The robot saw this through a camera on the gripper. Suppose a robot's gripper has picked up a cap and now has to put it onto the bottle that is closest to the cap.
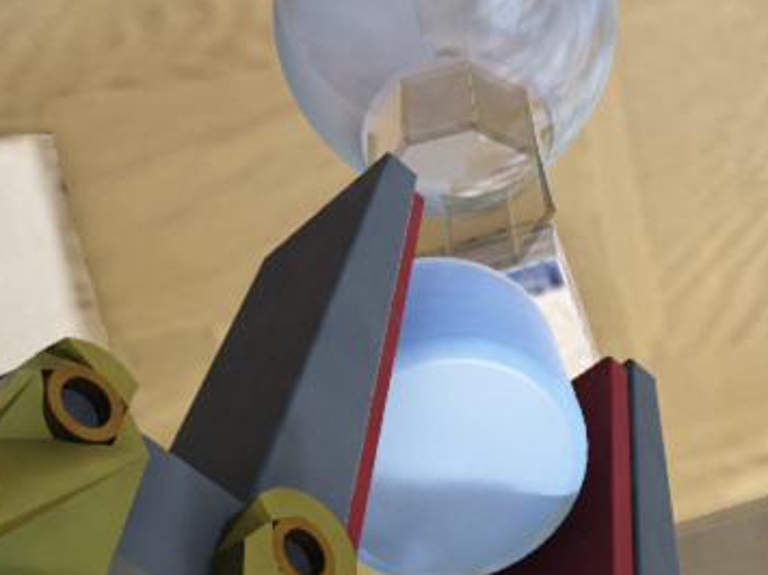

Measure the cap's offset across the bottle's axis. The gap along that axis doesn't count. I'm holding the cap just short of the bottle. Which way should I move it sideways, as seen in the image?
Right.
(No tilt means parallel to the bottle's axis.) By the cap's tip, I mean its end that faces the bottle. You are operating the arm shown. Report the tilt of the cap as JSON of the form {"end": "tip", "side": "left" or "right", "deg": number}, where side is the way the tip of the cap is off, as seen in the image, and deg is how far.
{"end": "tip", "side": "left", "deg": 5}
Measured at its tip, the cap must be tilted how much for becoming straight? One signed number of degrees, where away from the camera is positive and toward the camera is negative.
-10°
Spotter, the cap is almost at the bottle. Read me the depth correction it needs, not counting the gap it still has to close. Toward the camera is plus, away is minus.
+5.3 mm
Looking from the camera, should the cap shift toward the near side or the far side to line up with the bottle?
Near side
